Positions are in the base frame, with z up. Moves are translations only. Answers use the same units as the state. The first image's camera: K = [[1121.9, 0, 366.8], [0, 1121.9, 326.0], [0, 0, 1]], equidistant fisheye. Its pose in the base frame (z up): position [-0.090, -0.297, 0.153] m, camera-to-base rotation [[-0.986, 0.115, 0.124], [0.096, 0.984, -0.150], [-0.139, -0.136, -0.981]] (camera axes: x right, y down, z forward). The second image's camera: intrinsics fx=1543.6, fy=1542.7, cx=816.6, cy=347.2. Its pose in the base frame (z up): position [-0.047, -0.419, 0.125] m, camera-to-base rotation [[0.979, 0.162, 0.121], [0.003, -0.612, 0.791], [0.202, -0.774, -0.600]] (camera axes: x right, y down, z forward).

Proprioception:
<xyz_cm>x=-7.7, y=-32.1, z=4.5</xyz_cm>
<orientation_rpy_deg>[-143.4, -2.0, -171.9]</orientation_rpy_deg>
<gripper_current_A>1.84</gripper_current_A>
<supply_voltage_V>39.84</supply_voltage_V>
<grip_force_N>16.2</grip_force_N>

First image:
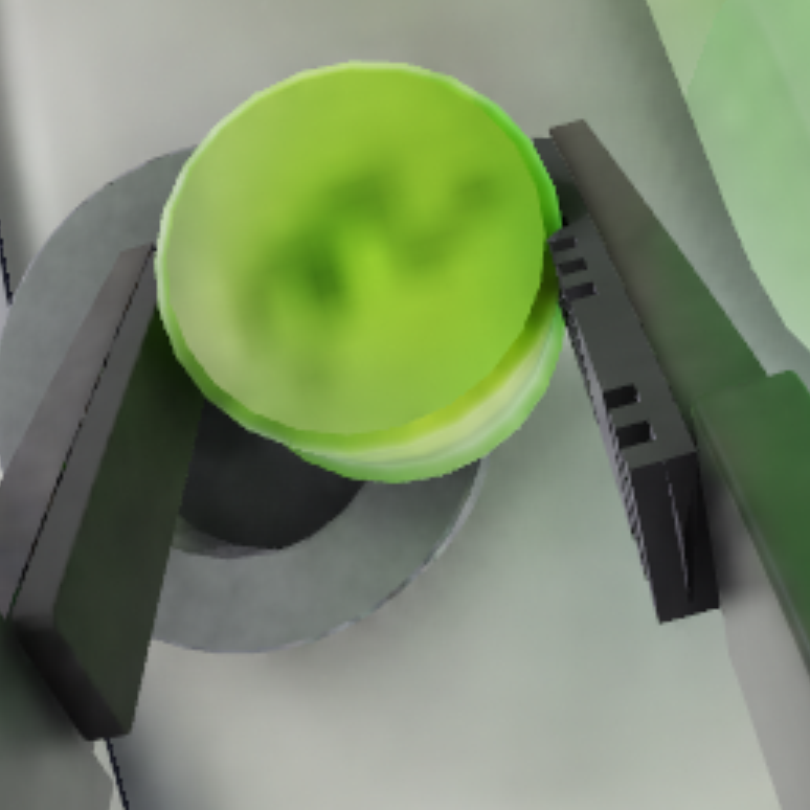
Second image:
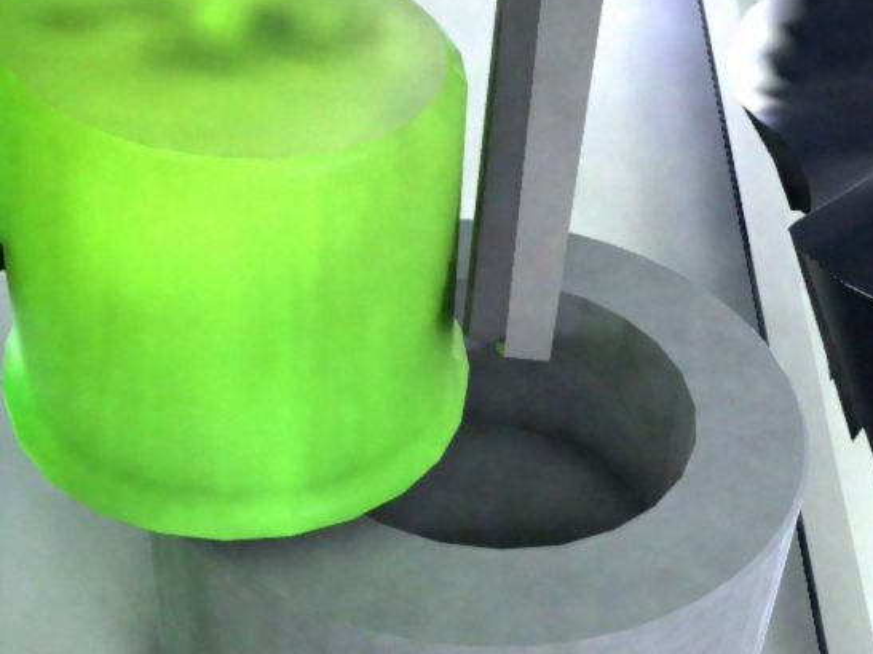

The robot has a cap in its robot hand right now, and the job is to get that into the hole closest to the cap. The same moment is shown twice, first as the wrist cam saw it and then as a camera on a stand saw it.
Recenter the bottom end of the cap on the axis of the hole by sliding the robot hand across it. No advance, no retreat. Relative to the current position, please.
x=2.0, y=0.6, z=0.0
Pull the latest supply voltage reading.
39.84 V
